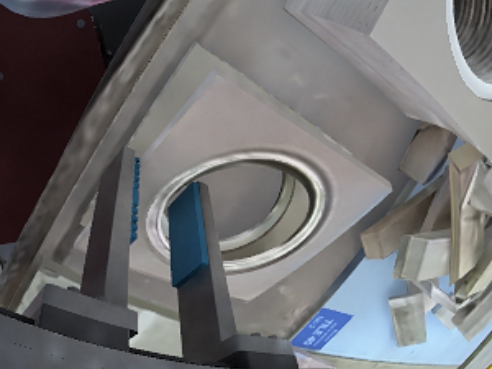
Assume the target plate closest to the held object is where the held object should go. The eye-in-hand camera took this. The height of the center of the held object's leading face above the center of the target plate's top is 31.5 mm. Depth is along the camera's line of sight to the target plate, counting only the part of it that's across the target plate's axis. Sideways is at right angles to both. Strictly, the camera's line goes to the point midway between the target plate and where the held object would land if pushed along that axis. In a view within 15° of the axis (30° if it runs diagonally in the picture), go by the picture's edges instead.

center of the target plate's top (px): (223, 191)
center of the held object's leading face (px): (236, 218)
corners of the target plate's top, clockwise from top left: (196, 41), (353, 152), (242, 295), (78, 224)
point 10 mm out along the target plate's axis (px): (227, 199)
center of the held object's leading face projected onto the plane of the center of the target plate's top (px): (222, 192)
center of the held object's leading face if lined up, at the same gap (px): (238, 218)
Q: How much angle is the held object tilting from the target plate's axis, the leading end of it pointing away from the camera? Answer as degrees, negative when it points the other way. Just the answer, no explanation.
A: -14.3
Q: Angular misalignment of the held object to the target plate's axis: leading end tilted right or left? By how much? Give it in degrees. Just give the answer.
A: right, 12.1 deg
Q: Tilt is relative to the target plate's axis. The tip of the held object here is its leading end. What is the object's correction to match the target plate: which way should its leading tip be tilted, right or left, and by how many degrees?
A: Left, 12.1 degrees
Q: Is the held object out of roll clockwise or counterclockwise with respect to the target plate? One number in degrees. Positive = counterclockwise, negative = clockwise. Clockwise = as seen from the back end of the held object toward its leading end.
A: 0.4
